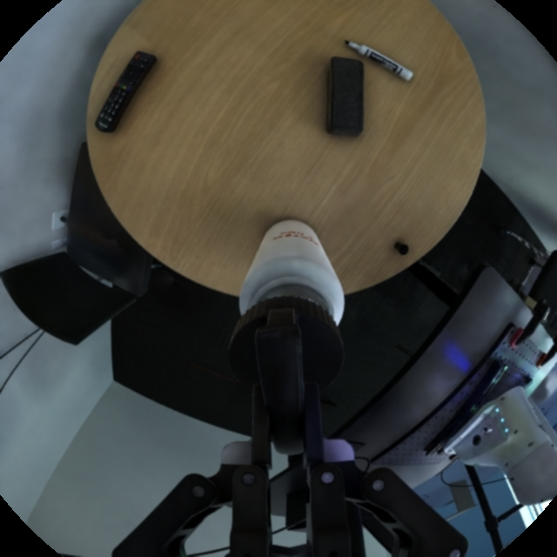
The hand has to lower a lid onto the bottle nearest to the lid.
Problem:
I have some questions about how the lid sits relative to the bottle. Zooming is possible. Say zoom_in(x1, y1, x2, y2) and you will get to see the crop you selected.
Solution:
zoom_in(170, 270, 410, 510)
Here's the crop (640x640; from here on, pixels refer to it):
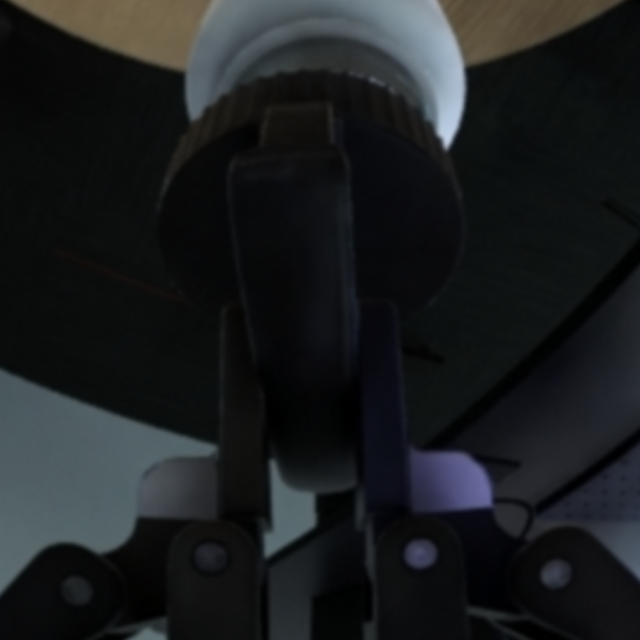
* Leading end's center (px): (311, 194)
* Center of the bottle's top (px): (326, 161)
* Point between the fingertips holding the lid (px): (308, 326)
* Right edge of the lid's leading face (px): (451, 190)
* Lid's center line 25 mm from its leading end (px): (311, 263)
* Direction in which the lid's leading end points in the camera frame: [0.03, -0.36, 0.93]
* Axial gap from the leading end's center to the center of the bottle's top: 19.6 mm
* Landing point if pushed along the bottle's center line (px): (312, 150)
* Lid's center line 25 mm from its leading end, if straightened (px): (310, 264)
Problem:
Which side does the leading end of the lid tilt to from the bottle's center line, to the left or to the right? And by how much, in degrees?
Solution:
1 deg left
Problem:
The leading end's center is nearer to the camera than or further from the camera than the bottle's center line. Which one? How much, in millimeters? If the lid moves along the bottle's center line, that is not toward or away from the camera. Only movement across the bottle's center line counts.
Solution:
3.7 mm nearer
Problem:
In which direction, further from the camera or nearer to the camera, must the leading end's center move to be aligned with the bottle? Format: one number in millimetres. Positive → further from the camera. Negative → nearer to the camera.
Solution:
3.7
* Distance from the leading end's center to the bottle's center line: 5.4 mm
